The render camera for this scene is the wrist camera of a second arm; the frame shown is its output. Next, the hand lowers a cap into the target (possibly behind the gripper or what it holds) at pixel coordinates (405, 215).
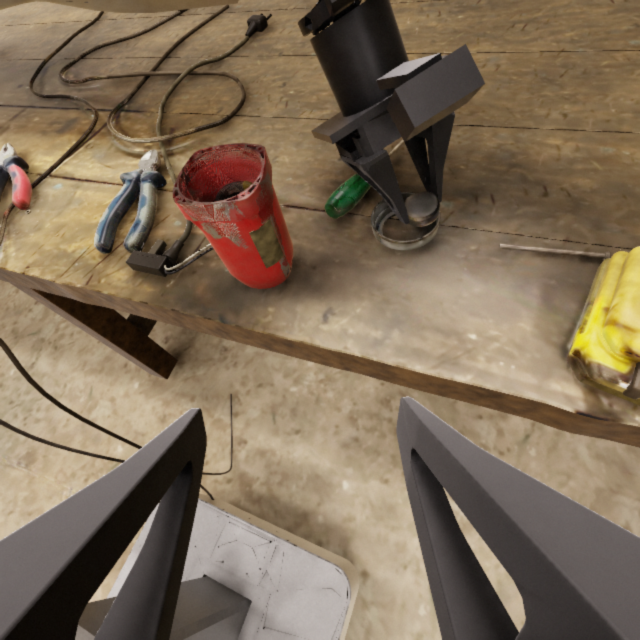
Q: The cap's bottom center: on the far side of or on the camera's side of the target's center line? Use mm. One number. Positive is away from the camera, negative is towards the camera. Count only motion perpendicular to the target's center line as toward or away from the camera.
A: -1.1
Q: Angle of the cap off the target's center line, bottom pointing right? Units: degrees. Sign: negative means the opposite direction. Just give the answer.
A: 7
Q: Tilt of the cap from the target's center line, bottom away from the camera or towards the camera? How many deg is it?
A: Away, 6 deg
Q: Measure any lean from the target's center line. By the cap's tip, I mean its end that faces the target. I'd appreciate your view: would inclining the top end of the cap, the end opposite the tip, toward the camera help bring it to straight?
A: No
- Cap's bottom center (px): [421, 212]
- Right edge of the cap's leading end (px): [440, 210]
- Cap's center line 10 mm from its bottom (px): [420, 205]
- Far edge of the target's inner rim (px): [406, 193]
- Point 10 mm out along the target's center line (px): [405, 207]
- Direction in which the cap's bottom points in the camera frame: [0.31, 0.39, 0.86]
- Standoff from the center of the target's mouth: 4.9 mm
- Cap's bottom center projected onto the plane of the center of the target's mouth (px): [421, 216]
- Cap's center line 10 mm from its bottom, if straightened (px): [422, 204]
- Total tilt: 10 deg
